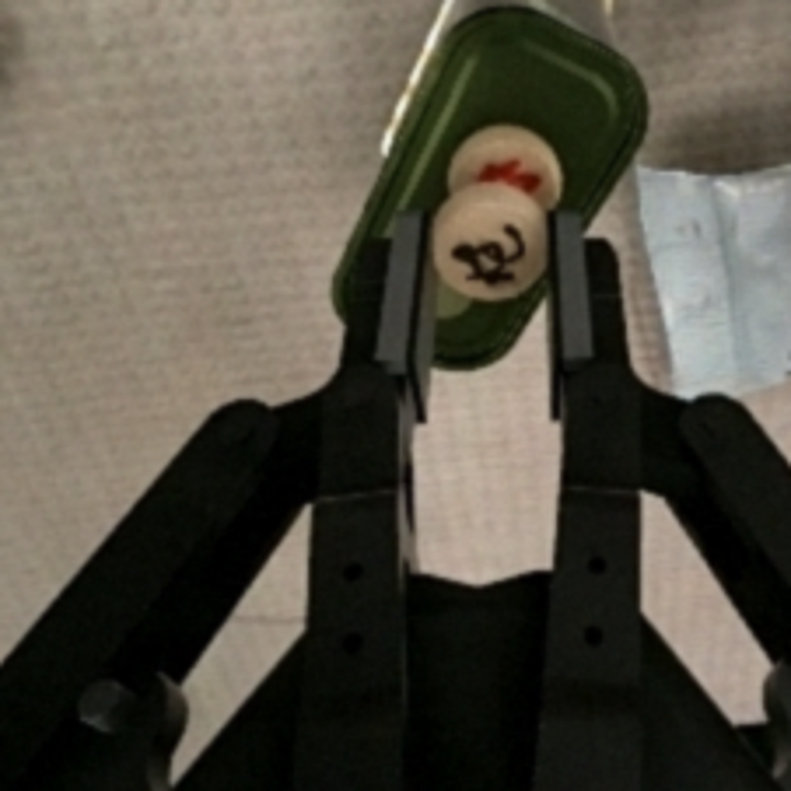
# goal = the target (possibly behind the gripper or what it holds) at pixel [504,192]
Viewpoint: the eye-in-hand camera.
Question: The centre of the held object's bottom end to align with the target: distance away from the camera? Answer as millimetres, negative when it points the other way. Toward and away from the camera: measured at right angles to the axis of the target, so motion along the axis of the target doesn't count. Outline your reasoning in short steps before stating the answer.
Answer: Leading end at (491, 229), target at (504, 192)
Gap along the axis ≈ 7.6 mm
Pushed straight on, it lands at (492, 212)
Its miss has a component of 21.0 px farther from the camera
Scale that way ≈ 4.05 px/mm
Offset = 21.0 / 4.05 = 5.2 mm
Answer: -5.2
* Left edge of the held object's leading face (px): (435, 226)
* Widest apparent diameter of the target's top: 108 px
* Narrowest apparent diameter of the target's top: 96 px
